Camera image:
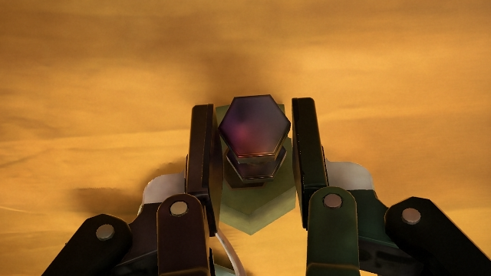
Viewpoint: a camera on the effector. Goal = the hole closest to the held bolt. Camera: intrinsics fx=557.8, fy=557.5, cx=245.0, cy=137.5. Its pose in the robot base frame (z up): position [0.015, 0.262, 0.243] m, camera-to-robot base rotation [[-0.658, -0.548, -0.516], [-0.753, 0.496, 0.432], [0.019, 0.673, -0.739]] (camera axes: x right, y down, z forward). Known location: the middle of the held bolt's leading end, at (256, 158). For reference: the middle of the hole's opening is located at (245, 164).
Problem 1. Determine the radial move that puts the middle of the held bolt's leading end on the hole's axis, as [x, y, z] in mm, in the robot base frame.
[2.6, 3.6, 0.5]

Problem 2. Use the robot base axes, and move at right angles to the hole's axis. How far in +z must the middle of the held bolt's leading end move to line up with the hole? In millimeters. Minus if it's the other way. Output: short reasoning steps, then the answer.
Move right ≈ -4.5 mm, along [-0.60, -0.80, -0.03]
Move away from the camera ≈ -0.4 mm, along [0.23, -0.14, -0.96]
z: -4.5 × -0.03 + -0.4 × -0.96 = 0.5 mm
Answer: 0.5

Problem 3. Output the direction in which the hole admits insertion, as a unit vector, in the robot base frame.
[-0.76, 0.59, -0.27]

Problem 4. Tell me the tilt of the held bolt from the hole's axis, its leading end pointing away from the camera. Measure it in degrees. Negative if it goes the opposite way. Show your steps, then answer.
Leading end at (256, 158)
30 mm back along its center line: (255, 139)
If it were straight, that would be at (253, 115)
The difference has a component of 22.1 px toward the camera
At about 2.44 px/mm, that's 22.1 / 2.44 = 9.1 mm
Its rear end leans asin(9.1 / 30) = 18° that way, so its leading end points away from the camera
Answer: 18

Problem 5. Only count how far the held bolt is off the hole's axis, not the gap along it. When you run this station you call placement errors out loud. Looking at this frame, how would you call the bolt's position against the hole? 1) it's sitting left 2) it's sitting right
2

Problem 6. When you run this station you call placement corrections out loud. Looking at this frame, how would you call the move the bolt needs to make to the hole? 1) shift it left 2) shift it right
1

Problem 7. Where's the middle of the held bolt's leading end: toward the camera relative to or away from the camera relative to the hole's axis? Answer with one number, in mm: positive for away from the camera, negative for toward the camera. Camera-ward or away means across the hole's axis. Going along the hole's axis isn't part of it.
0.4

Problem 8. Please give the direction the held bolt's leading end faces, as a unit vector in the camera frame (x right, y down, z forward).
[0.04, 0.25, 0.97]

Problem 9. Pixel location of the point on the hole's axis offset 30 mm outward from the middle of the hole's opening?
(241, 122)

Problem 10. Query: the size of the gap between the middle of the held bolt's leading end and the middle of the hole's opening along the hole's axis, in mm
3.3 mm

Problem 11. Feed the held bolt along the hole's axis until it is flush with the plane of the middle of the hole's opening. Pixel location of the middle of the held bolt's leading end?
(257, 162)

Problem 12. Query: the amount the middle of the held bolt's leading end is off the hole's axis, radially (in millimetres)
4.5 mm
